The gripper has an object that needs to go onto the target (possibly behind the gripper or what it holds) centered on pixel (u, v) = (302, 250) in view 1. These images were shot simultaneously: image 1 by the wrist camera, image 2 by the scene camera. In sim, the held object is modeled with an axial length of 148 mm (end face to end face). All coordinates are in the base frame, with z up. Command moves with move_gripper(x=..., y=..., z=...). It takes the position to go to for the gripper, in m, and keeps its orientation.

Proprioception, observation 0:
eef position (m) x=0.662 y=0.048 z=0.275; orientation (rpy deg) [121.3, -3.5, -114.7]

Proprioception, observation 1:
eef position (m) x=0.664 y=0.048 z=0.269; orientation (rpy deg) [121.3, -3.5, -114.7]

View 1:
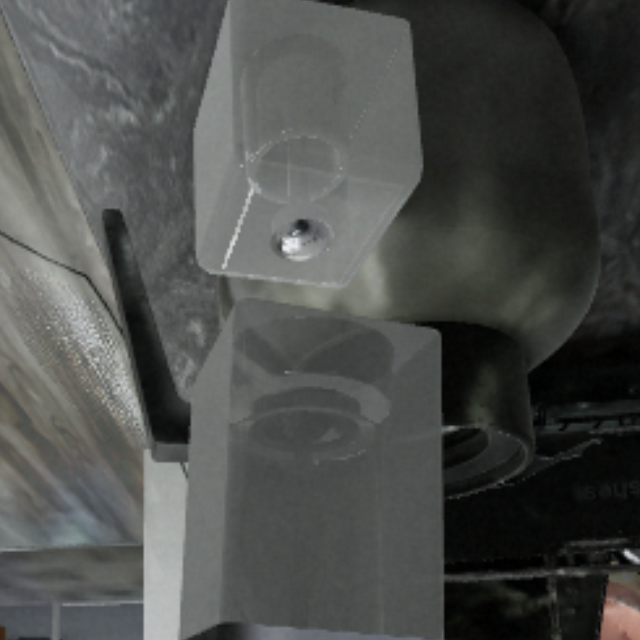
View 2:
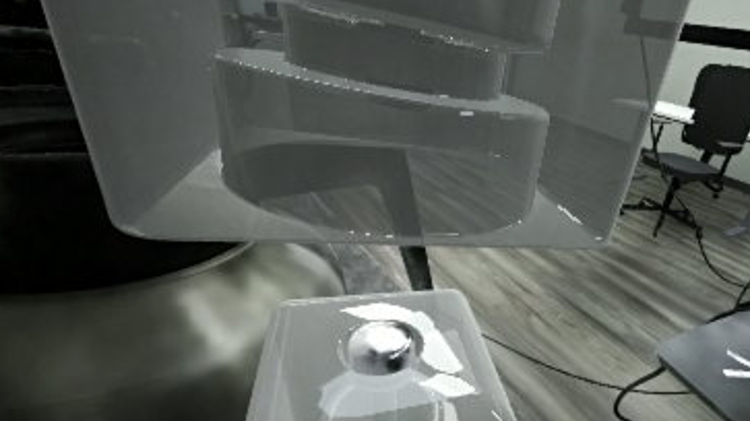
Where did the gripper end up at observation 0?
x=0.662 y=0.048 z=0.275
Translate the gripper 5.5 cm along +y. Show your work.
Now at x=0.664 y=0.048 z=0.269
Move by x=0.000 y=0.055 z=0.000
x: 0.664 + 0.000 = 0.664
y: 0.048 + 0.055 = 0.103
z: 0.269 + 0.000 = 0.269
=> move_gripper(x=0.664, y=0.103, z=0.269)
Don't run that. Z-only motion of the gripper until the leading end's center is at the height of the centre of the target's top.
move_gripper(x=0.664, y=0.048, z=0.235)
